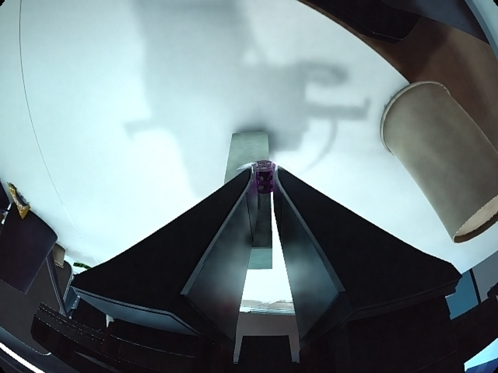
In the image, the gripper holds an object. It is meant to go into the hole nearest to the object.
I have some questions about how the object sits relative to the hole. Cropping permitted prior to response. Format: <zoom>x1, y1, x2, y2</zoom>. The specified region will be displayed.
<zoom>210, 110, 340, 240</zoom>
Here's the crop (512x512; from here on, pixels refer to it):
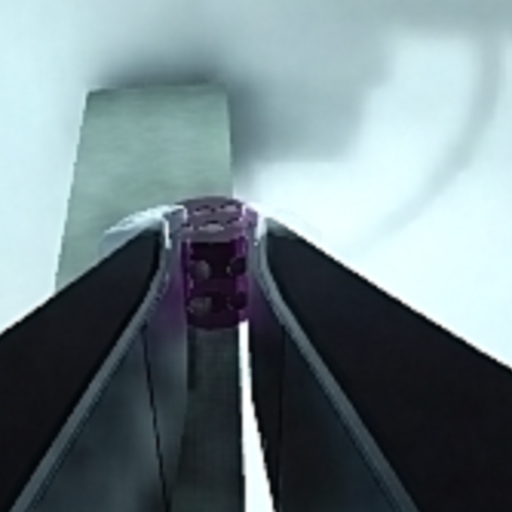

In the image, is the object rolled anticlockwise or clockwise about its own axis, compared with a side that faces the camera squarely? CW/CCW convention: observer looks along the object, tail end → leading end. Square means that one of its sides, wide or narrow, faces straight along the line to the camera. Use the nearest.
Anticlockwise

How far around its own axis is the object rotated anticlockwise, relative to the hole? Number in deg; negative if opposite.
11

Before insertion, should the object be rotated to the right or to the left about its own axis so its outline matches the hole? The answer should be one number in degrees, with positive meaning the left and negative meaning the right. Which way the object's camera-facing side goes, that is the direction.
11

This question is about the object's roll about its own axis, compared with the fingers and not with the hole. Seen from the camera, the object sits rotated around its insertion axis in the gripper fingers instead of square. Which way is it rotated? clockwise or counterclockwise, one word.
counterclockwise

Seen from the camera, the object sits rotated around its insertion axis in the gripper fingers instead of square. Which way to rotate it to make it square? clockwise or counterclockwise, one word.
clockwise

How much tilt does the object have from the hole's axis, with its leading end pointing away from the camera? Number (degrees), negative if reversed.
-14

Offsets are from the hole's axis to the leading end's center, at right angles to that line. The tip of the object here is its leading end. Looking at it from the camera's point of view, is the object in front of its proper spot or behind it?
behind

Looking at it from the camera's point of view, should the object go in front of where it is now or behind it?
front
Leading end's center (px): [212, 302]
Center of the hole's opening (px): [142, 347]
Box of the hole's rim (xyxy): [83, 305, 197, 392]
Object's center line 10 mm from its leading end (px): [209, 232]
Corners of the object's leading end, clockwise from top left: [159, 284], [248, 273], [269, 322], [173, 335]
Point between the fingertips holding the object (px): [213, 247]
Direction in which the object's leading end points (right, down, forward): [0.07, 0.84, 0.54]
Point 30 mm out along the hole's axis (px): [114, 161]
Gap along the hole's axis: 0.0049 m
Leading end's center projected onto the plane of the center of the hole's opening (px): [213, 328]
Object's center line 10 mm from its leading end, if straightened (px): [209, 244]
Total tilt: 14°
